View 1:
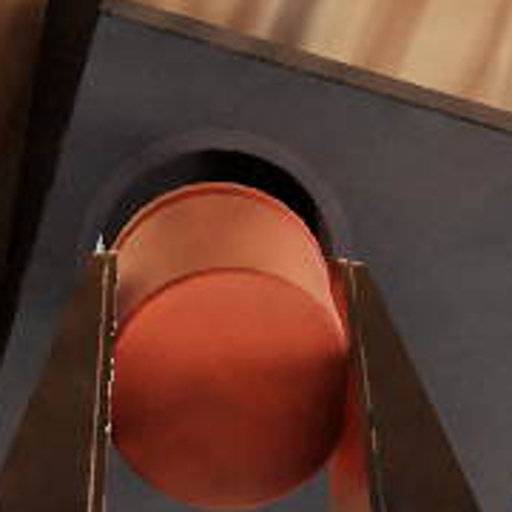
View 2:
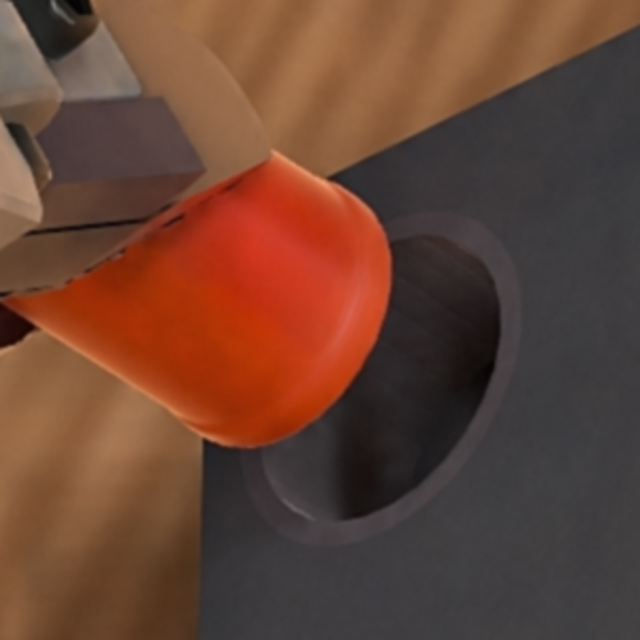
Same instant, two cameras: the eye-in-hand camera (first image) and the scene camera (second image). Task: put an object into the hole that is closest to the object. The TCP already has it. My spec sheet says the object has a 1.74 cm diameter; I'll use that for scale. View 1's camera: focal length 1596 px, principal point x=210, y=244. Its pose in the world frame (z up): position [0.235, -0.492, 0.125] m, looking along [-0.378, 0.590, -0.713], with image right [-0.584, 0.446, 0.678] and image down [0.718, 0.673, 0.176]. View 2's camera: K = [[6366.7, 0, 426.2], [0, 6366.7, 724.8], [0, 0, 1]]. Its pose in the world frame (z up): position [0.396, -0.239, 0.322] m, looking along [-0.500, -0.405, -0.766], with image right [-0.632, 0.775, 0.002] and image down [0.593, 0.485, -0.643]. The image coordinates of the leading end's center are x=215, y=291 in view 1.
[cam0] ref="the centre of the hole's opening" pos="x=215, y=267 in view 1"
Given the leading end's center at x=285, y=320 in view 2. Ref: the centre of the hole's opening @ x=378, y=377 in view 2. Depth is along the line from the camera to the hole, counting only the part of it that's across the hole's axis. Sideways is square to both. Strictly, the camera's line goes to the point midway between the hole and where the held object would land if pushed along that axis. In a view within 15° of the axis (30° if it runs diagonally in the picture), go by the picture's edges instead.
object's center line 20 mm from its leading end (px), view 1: x=226, y=374
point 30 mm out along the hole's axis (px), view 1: x=231, y=374
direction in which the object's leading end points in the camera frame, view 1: [-0.03, -0.24, 0.97]
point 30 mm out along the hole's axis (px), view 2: x=51, y=163
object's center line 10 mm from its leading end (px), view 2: x=177, y=252
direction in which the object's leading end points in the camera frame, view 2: [0.63, 0.37, 0.68]
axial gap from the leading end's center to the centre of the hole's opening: 9 mm
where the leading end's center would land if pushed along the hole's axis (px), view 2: x=375, y=379
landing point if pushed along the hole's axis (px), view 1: x=211, y=266
